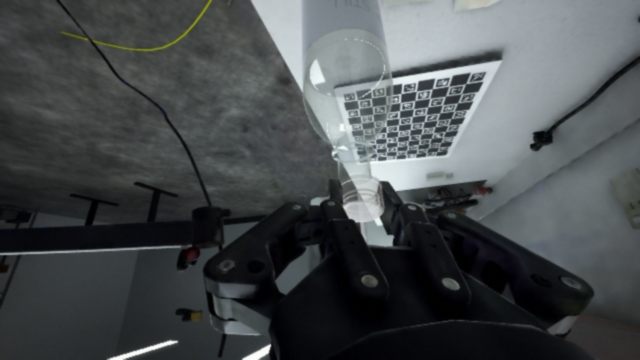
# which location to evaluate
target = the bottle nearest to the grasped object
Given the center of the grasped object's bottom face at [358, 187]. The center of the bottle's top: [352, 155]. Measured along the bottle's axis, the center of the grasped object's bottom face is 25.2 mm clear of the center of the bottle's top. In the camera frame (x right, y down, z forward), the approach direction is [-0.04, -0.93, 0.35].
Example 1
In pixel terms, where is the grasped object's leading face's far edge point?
[359, 199]

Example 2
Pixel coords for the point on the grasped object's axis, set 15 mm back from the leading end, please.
[360, 206]

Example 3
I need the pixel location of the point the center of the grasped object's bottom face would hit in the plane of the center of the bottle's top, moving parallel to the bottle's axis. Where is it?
[355, 155]

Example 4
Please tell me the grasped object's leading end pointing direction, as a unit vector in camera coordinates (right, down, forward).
[0.03, -0.80, 0.60]

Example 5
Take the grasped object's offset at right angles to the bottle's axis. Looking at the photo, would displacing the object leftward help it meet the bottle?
Yes

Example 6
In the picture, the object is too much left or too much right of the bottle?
Too much right

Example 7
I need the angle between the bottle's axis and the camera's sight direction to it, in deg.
64°

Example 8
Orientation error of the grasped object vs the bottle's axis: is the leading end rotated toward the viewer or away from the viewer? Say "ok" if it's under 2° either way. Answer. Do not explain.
Away

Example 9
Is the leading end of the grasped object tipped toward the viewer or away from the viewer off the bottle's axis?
Away

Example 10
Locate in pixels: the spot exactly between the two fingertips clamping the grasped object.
[357, 191]

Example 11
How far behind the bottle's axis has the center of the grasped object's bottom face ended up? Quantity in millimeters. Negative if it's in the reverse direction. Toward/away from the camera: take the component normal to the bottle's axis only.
0

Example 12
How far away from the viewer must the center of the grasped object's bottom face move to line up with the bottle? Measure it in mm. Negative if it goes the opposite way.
0
